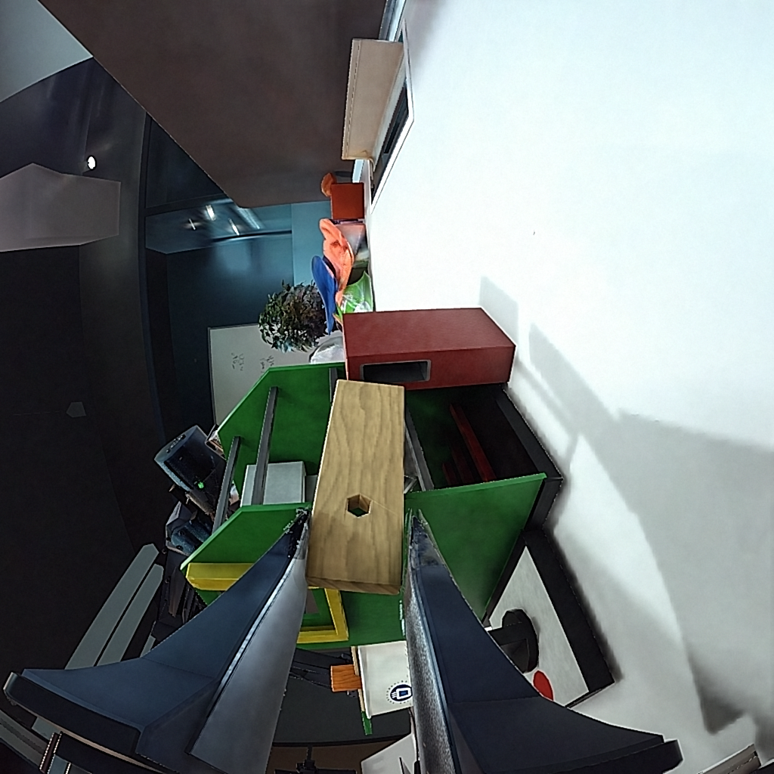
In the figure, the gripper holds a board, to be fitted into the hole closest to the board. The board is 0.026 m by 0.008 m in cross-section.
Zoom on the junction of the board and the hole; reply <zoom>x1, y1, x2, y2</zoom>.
<zoom>200, 340, 510, 650</zoom>
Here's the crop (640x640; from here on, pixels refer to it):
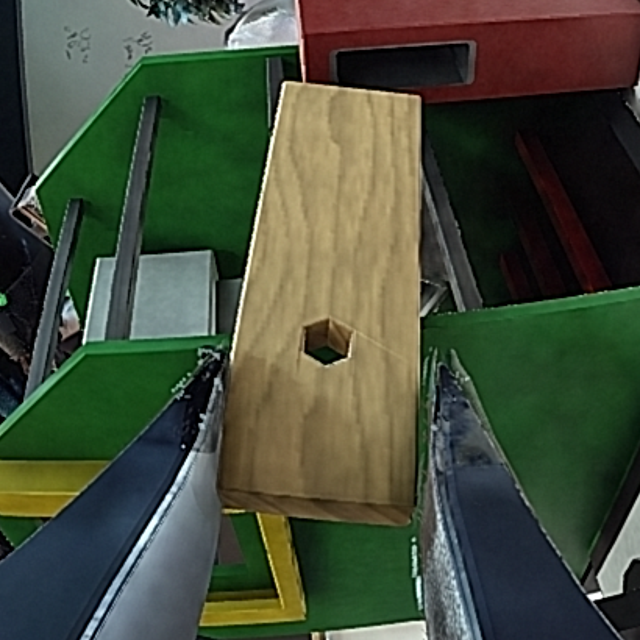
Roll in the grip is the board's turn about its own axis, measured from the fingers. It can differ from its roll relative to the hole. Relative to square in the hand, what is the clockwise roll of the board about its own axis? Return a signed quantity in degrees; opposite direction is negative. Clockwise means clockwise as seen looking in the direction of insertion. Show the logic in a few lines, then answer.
Across its leading end, its midline runs from [283, 94] to [418, 109]
Square in the fingers, that would run from [283, 99] to [418, 104]
So it's rolled about 5° clockwise
Answer: 5
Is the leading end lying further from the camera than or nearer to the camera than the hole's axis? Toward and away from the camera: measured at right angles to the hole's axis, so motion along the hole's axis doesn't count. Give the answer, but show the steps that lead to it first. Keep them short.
Leading end at [350, 102], hole at [403, 67]
Gap along the axis ≈ 13.7 mm
Pushed straight in, it lands at [343, 65]
Its miss has a component of 16.8 px nearer to the camera
Scale that way ≈ 4.1 px/mm
Offset = 16.8 / 4.1 = 4.1 mm
Answer: nearer
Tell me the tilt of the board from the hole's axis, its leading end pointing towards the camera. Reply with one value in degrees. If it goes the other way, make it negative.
4
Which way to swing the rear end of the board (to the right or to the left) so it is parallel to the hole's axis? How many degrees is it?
11 degrees right
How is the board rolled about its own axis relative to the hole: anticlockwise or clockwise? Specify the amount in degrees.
6 degrees clockwise
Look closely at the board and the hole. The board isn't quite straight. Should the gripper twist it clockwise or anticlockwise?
anticlockwise
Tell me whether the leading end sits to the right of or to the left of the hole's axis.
left
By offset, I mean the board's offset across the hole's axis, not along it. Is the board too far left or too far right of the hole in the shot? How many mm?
Left, 11.9 mm
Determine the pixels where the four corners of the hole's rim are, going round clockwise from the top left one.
[336, 51], [469, 42], [467, 82], [337, 92]
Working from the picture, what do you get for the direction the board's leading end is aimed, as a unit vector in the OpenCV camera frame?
[0.03, -0.64, 0.77]
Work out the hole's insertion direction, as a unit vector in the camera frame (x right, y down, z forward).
[-0.14, -0.54, 0.83]
